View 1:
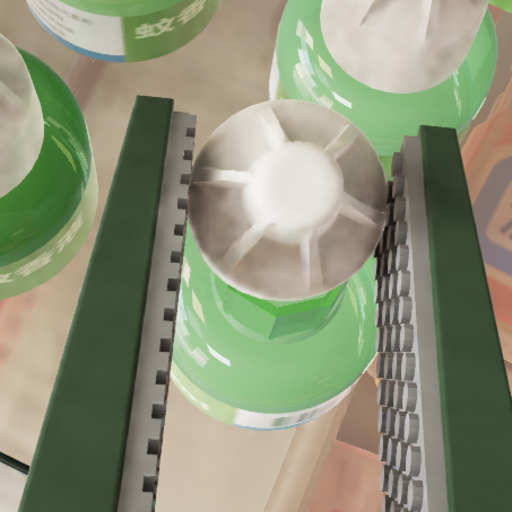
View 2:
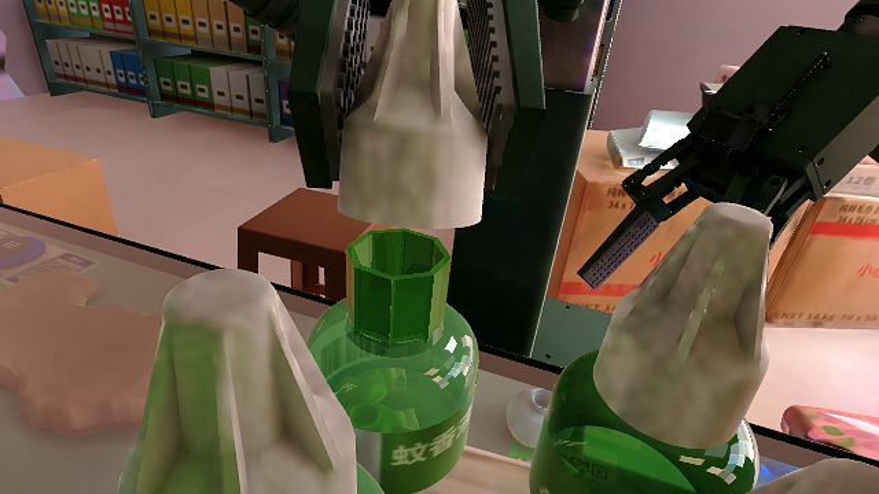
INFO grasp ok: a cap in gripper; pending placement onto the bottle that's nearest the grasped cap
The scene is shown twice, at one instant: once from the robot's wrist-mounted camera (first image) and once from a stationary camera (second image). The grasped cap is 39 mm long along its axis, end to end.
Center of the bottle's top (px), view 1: [288, 246]
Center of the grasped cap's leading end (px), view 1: [283, 205]
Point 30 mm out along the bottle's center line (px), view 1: [306, 183]
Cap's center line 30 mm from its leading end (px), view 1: [294, 190]
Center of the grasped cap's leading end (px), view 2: [409, 213]
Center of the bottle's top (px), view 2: [398, 251]
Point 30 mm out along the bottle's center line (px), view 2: [407, 104]
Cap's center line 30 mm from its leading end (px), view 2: [421, 44]
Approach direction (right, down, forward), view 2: [-0.09, 0.87, 0.49]
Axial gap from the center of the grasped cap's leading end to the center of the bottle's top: 10.3 mm
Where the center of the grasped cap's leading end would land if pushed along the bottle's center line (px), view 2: [406, 259]
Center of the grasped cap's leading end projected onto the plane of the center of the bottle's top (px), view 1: [278, 225]
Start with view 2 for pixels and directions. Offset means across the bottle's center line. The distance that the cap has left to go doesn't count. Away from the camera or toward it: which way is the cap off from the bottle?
toward
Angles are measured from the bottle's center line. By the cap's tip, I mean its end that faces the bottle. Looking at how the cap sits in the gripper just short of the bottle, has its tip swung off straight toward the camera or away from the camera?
Its tip has swung 14° toward the camera.
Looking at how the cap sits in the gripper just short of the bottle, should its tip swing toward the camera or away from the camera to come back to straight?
Its tip should swing 14° away from the camera.
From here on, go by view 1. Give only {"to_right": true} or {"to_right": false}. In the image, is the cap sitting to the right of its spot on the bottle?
{"to_right": false}
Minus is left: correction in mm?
2.2 mm
